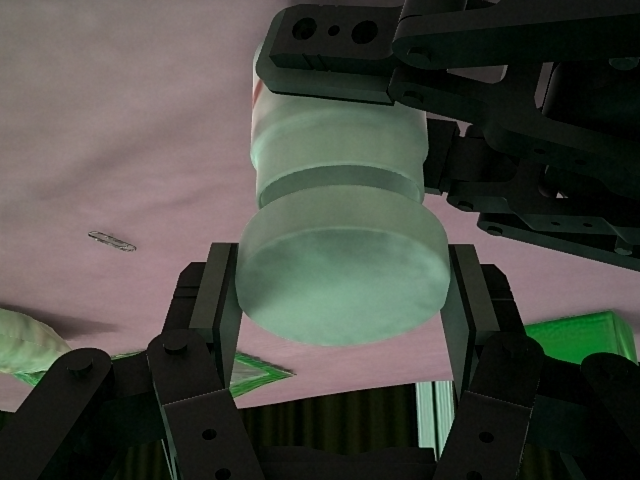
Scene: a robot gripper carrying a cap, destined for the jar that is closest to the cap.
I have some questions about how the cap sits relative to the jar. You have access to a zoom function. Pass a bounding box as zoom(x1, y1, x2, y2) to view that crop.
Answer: zoom(180, 40, 550, 410)
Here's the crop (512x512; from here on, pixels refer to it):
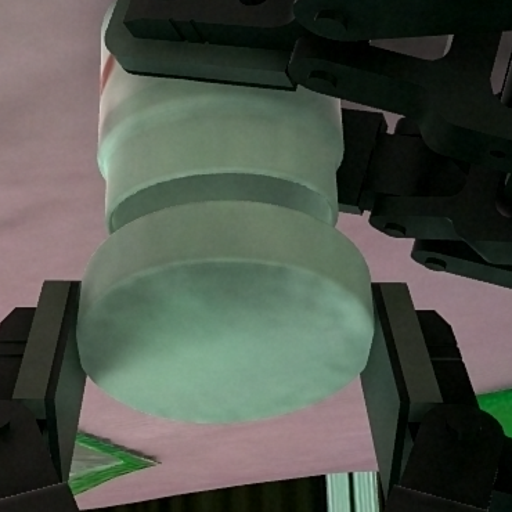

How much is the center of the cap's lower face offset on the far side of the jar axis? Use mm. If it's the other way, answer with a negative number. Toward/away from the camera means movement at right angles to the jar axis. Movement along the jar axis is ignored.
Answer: -2.3

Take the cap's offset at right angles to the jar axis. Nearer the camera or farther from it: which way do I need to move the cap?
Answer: Farther from it.
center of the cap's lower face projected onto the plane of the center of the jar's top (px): [223, 220]
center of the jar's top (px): [222, 225]
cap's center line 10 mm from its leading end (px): [226, 336]

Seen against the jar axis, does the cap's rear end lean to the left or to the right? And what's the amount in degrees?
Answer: 0°
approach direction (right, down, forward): [-0.01, -0.93, 0.38]
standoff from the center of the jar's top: 14.9 mm
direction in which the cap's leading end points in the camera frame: [0.00, -0.80, 0.60]

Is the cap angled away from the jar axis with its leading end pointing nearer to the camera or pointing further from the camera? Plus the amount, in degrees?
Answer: 15° further

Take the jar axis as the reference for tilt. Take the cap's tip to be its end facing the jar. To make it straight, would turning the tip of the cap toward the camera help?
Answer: Yes
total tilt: 15°
